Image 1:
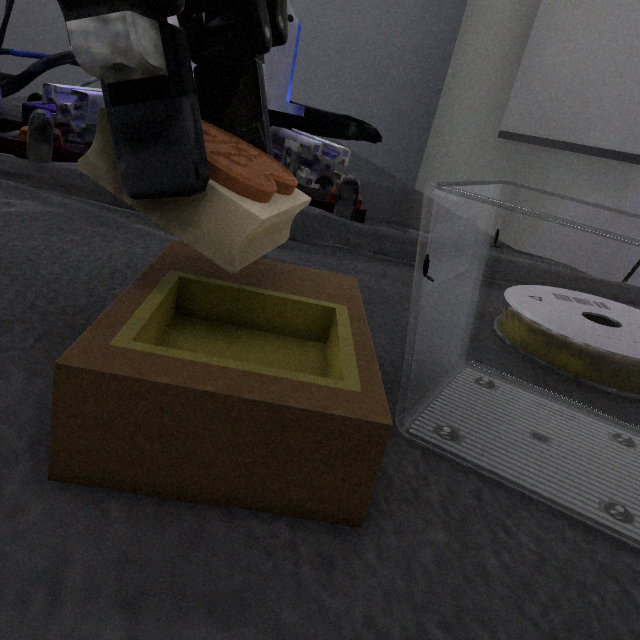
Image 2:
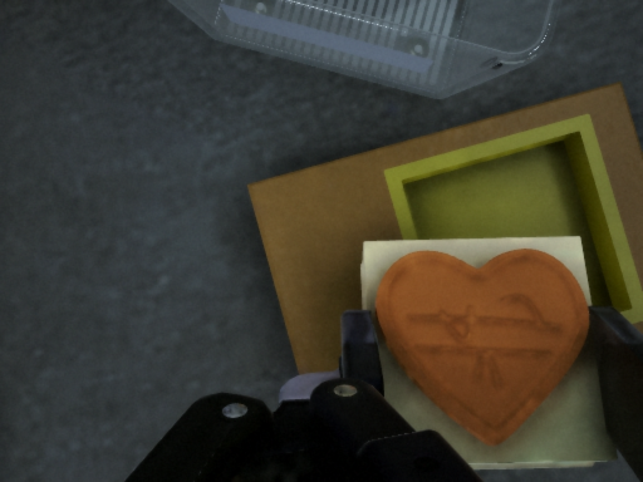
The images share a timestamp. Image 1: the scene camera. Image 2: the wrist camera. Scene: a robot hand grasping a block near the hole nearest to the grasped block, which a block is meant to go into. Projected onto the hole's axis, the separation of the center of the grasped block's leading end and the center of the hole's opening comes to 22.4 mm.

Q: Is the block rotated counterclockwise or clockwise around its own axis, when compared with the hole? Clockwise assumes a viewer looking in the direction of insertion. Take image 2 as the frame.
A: Clockwise

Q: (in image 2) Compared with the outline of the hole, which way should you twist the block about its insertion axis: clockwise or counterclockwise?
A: Twist it counterclockwise.
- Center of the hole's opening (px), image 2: (516, 244)
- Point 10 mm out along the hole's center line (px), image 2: (526, 242)
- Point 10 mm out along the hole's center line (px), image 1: (256, 288)

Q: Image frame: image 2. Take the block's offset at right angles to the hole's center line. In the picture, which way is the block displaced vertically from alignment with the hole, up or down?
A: Down

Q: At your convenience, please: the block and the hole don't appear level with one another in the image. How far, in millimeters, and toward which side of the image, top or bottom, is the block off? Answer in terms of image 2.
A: Toward the bottom, 29.7 mm
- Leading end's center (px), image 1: (194, 209)
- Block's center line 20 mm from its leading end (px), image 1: (224, 151)

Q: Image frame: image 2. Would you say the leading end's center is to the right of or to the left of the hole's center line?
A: Left

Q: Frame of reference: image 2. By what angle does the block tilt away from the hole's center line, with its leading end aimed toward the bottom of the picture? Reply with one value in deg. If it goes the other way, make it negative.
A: 19

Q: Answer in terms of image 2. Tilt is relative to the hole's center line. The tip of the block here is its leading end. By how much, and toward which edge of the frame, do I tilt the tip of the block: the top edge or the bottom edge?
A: 19° toward the top edge
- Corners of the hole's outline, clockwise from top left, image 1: (179, 276), (335, 307), (344, 381), (131, 340)
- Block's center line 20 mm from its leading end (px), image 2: (485, 341)
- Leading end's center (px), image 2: (469, 361)
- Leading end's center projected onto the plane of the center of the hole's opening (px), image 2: (452, 351)

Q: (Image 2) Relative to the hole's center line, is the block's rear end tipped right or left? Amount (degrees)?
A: Left, 1 degree
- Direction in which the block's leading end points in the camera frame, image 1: [-0.52, 0.77, 0.38]
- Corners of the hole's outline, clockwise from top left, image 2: (401, 180), (579, 130), (632, 308), (452, 359)
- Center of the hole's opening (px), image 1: (250, 321)
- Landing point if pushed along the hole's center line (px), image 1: (185, 278)
